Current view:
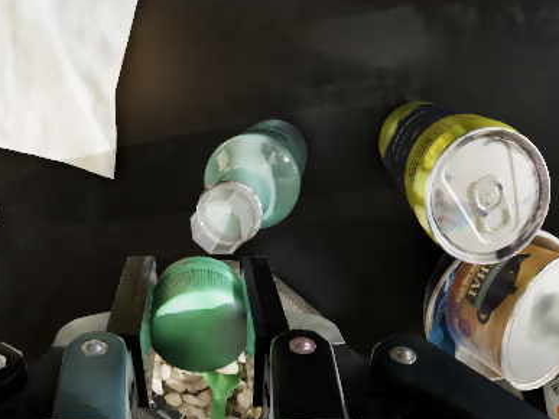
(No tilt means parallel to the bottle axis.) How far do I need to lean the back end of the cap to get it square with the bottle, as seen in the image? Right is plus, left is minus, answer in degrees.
-16°
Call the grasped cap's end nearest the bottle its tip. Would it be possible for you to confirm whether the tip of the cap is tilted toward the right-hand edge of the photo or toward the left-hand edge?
It is tilted toward the left-hand edge.
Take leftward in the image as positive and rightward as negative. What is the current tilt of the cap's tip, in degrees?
16°
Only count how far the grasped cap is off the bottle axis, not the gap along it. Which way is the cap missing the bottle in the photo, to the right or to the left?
It's missing it to the right.
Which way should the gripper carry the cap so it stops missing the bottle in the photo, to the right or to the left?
It should carry it to the left.
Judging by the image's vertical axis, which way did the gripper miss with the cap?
Down
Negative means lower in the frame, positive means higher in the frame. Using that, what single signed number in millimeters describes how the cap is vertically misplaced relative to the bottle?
-6.7 mm
